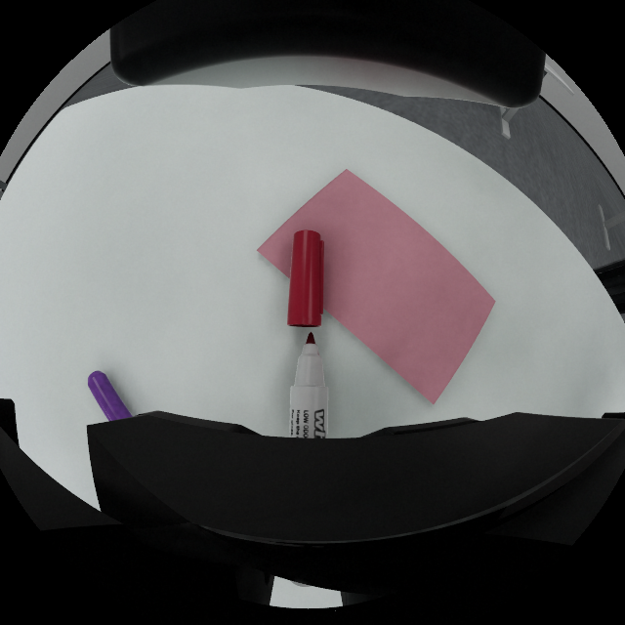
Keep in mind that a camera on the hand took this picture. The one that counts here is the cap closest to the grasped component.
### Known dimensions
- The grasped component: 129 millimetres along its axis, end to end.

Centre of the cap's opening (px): (304,325)
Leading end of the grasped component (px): (310,331)
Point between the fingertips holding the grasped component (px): (307,462)
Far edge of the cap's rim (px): (304,327)
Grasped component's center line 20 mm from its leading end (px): (309,375)
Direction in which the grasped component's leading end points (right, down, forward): [0.02, -0.93, 0.36]
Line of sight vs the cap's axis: 86°
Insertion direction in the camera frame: [0.03, -0.99, 0.13]
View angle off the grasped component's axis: 74°
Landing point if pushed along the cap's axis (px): (311,326)
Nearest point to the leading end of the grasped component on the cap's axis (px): (304,331)
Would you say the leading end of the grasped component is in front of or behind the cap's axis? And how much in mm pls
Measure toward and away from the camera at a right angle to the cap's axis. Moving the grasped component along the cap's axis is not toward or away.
Unclear from this view: probably between 1.0 mm in front and 23.0 mm behind. A closer look or another angle would help.
